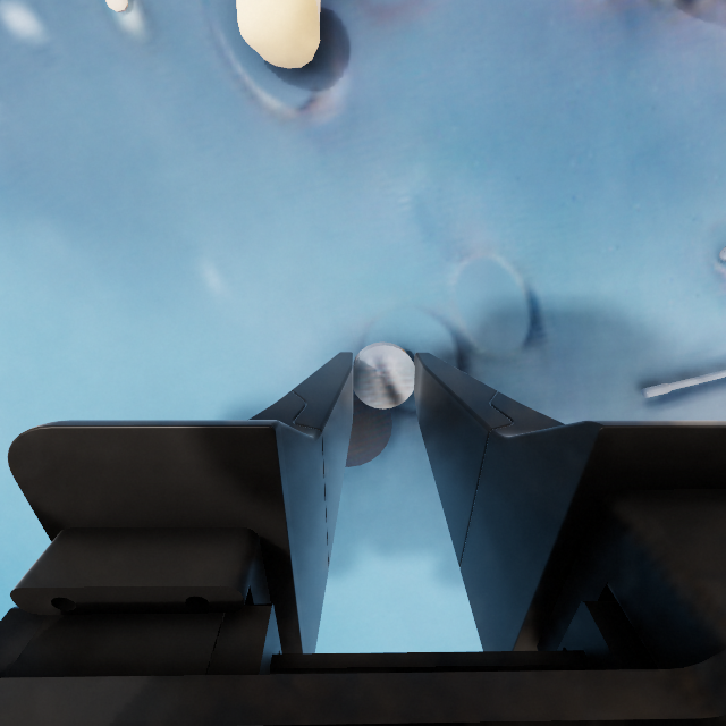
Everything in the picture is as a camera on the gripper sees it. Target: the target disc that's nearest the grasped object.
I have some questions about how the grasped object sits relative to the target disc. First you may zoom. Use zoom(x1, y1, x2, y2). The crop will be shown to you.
zoom(240, 240, 570, 570)
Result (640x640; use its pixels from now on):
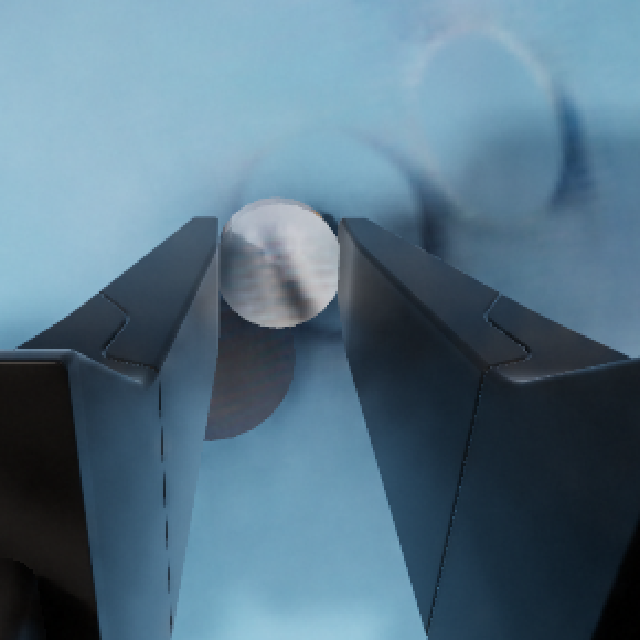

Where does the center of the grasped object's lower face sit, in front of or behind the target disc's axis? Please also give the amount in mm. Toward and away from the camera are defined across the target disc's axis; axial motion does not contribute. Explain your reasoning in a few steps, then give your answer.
Leading end at (276, 257), target disc at (208, 359)
Gap along the axis ≈ 2.1 mm
Pushed straight on, it lands at (275, 254)
Its miss has a component of 94.5 px toward the viewer
Scale that way ≈ 5.72 px/mm
Offset = 94.5 / 5.72 = 16.5 mm
Answer: 16.5 mm in front
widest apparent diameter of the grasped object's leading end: 122 px
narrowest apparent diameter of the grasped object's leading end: 117 px
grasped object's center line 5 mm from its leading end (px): (278, 265)
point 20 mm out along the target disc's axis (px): (207, 408)
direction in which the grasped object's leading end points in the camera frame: [-0.02, -0.23, 0.97]
